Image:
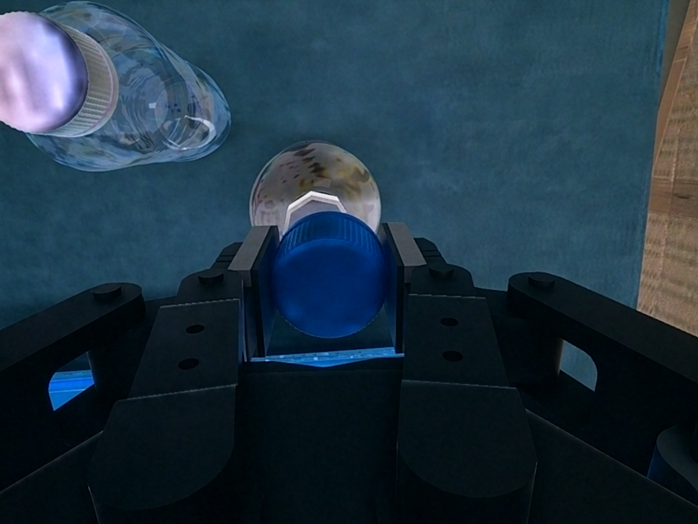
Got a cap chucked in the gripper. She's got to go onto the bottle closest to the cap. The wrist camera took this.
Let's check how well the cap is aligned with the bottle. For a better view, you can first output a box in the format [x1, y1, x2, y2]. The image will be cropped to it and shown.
[240, 120, 450, 330]
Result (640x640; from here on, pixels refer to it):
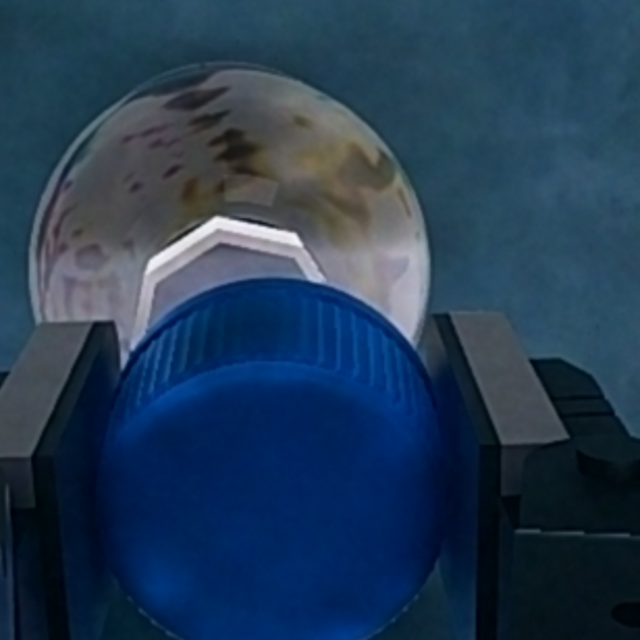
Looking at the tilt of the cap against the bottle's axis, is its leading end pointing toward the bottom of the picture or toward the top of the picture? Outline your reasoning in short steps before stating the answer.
Leading end at (275, 430)
10 mm back along its center line: (273, 478)
If it were straight, that would be at (280, 456)
The difference has a component of 23.4 px toward the bottom of the picture
At about 11.04 px/mm, that's 23.4 / 11.04 = 2.1 mm
Its back end leans asin(2.1 / 10) = 12° that way, so its leading end points toward the top of the picture
Answer: up
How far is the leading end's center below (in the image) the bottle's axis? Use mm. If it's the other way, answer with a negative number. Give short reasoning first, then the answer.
Leading end at (275, 430), bottle at (239, 339)
Gap along the axis ≈ 30.3 mm
Pushed straight on, it lands at (264, 369)
Its miss has a component of 30.4 px toward the bottom of the picture
Scale that way ≈ 8.67 px/mm
Offset = 30.4 / 8.67 = 3.5 mm
Answer: 3.5
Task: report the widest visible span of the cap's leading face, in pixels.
326 px
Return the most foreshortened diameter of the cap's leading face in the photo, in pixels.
293 px
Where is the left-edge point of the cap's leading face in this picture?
(111, 428)
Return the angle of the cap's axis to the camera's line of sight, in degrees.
25 degrees
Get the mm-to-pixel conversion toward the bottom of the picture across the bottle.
8.7
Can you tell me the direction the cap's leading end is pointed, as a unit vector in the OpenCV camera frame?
[-0.02, -0.43, 0.90]
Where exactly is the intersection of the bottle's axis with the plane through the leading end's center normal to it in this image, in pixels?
(244, 394)
